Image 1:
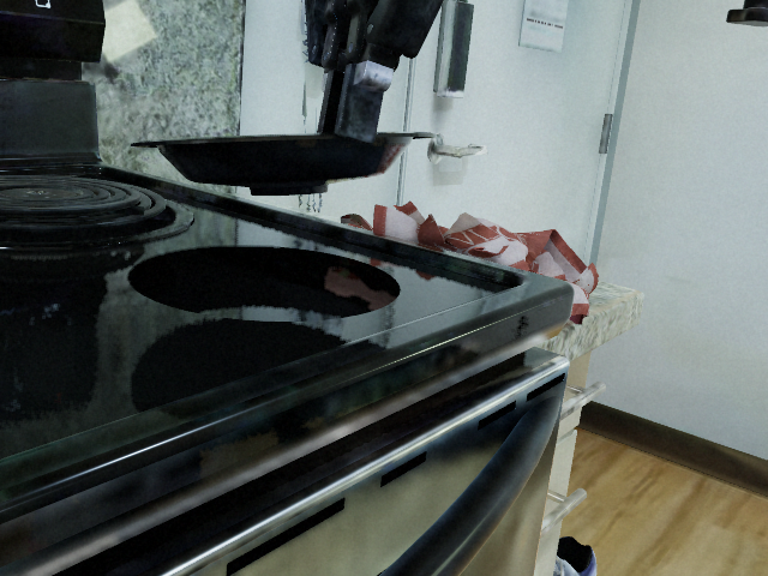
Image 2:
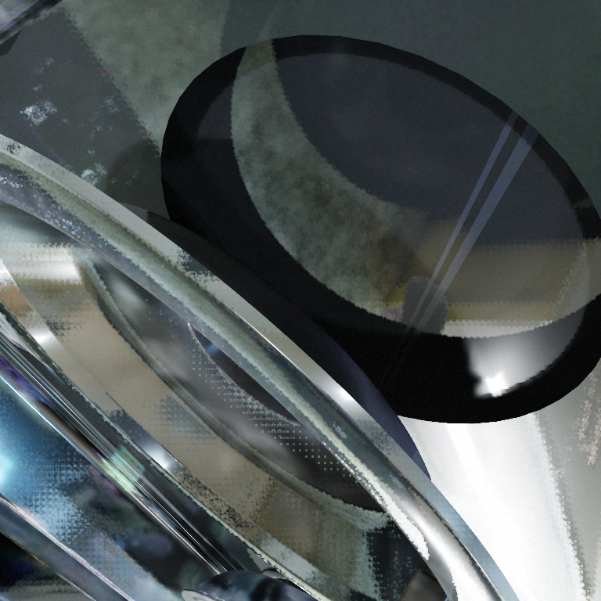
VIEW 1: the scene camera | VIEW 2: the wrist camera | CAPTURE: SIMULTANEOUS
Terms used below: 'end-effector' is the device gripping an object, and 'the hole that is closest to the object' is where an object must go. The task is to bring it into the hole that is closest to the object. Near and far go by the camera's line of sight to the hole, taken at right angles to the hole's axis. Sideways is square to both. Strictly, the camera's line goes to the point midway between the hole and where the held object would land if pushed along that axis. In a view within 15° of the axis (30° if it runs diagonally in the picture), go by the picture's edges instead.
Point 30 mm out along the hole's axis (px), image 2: (315, 330)
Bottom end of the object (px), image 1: (289, 193)
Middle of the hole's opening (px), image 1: (267, 278)
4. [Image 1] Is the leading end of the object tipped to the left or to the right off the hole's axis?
Right
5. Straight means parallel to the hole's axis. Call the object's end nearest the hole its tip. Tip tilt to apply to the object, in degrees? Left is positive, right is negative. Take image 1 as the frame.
+6°
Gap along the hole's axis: 54.6 mm
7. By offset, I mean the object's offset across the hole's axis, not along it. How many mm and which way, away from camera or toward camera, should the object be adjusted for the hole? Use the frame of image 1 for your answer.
8.7 mm toward the camera.
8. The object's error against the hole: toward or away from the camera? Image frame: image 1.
Away
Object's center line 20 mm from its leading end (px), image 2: (218, 404)
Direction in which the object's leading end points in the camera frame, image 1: [0.03, 0.98, 0.18]
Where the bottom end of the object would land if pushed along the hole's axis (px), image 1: (285, 275)
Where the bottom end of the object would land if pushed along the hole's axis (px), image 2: (342, 243)
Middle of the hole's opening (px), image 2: (353, 273)
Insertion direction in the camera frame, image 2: [0.48, -0.67, 0.57]
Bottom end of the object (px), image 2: (262, 354)
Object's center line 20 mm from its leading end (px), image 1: (287, 161)
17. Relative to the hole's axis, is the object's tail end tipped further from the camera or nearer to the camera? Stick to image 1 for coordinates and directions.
Further
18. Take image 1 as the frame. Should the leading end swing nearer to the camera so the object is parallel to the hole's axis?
No
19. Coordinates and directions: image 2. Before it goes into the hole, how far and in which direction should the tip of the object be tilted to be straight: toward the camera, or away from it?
7° away from the camera
